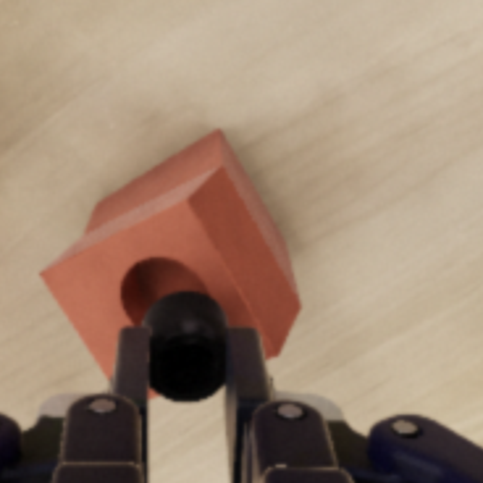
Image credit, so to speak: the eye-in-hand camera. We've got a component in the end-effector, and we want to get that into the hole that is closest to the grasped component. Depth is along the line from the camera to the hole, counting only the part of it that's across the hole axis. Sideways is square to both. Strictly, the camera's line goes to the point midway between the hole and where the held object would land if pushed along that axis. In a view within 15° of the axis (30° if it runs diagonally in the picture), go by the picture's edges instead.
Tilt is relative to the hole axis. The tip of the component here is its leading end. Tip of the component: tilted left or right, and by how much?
Left by 19°
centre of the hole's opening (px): [165, 301]
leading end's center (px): [184, 328]
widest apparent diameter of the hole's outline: 96 px
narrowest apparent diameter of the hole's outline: 79 px
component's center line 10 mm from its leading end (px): [186, 351]
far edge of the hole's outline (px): [142, 332]
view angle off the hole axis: 36 degrees
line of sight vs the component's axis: 31 degrees
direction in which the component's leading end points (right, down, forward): [-0.06, -0.57, 0.82]
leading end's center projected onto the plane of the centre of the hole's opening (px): [191, 318]
